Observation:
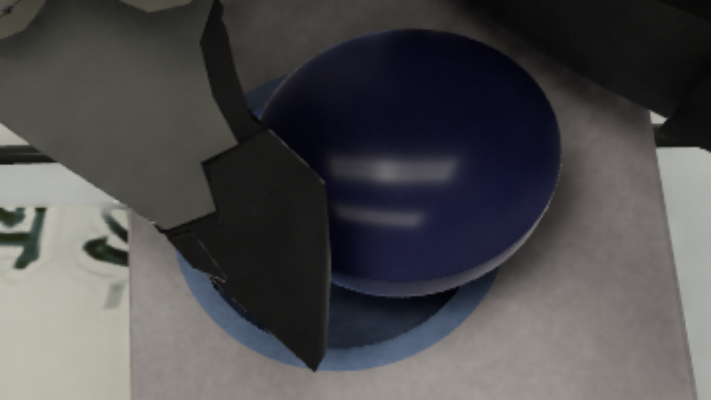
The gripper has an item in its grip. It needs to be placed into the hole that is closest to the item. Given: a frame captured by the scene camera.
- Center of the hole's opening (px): (332, 212)
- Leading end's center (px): (396, 177)
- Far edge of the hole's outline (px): (349, 85)
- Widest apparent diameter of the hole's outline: 291 px
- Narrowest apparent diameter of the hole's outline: 262 px
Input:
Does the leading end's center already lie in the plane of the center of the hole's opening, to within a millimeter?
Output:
No
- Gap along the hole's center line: 6.1 mm
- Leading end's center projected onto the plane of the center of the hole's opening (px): (392, 195)
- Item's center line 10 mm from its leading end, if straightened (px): (403, 142)
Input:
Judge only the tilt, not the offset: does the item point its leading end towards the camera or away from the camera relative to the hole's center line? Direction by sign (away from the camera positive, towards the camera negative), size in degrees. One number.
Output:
-8
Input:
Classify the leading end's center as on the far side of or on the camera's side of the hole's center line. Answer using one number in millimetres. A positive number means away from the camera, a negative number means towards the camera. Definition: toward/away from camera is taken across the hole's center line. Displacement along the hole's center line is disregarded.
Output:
2.7
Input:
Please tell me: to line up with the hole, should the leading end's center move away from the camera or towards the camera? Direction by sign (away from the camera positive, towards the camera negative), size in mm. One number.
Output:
-2.7
